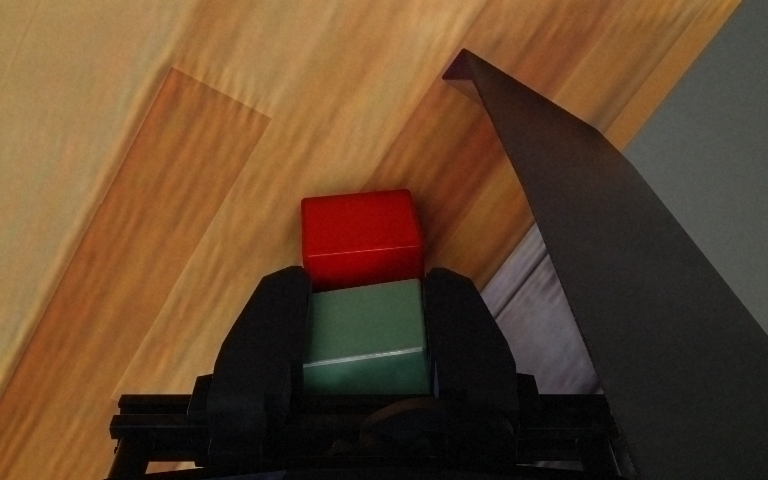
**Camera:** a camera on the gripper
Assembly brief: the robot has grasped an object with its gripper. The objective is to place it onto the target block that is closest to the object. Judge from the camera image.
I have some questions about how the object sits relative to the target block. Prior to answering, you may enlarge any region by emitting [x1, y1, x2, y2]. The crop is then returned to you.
[250, 190, 520, 460]
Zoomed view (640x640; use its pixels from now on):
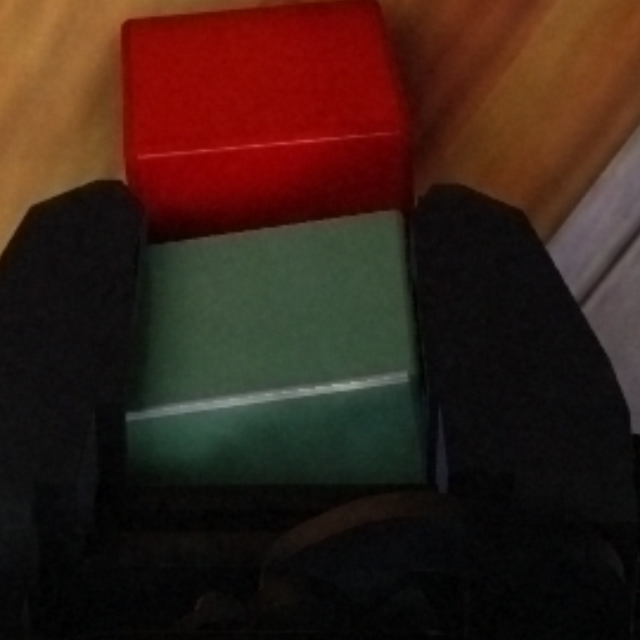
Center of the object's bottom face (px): (280, 346)
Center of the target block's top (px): (277, 255)
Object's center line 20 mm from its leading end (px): (280, 468)
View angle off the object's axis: 35°
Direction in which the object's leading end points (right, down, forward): [-0.02, -0.48, 0.88]
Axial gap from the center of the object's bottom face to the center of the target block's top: 10.6 mm
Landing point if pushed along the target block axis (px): (272, 286)
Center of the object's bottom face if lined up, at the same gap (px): (285, 314)
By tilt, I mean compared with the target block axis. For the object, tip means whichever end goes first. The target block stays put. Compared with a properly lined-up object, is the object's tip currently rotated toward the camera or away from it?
The tip is rotated 3° away from the camera.
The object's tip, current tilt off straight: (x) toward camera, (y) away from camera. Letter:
y
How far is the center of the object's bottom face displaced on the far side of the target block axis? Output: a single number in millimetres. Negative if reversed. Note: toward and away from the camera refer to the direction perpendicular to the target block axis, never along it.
4.0
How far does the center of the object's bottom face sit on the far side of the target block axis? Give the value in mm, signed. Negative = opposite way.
4.0
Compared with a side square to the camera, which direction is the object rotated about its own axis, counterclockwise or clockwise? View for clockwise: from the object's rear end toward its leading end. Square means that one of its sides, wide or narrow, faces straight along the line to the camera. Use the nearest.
Counterclockwise
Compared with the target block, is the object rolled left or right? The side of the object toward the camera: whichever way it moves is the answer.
Left
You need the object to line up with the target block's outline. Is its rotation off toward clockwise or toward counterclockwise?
It's off toward counterclockwise.
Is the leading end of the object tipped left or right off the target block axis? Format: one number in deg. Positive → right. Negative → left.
4
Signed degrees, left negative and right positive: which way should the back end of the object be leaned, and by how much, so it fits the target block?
+4°
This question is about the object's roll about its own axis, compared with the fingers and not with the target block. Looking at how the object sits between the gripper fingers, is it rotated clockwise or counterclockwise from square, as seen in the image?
Counterclockwise
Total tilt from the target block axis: 5°
